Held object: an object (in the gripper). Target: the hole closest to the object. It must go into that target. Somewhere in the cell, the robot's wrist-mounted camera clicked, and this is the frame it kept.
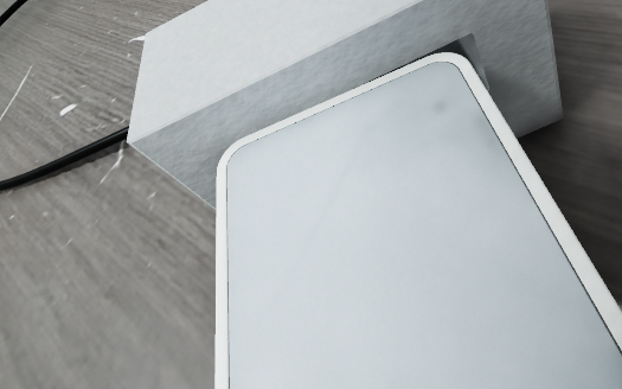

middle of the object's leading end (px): [347, 121]
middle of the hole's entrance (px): [362, 119]
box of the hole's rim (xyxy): [227, 32, 490, 190]
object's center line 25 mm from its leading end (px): [367, 195]
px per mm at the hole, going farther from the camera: 2.5
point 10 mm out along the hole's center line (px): [370, 146]
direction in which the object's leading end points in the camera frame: [-0.19, -0.68, 0.71]
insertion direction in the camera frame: [-0.20, -0.68, 0.70]
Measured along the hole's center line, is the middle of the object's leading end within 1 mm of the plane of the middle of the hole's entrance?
yes
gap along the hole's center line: 0.8 mm
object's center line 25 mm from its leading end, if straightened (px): [368, 195]
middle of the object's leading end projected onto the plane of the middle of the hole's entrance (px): [347, 119]
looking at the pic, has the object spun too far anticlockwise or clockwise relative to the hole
clockwise
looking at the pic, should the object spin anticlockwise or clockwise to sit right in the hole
anticlockwise
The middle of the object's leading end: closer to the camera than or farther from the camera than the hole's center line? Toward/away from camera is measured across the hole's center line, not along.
closer
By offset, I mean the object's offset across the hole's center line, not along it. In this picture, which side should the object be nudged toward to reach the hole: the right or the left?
It should be nudged toward the right.
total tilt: 0.6 deg
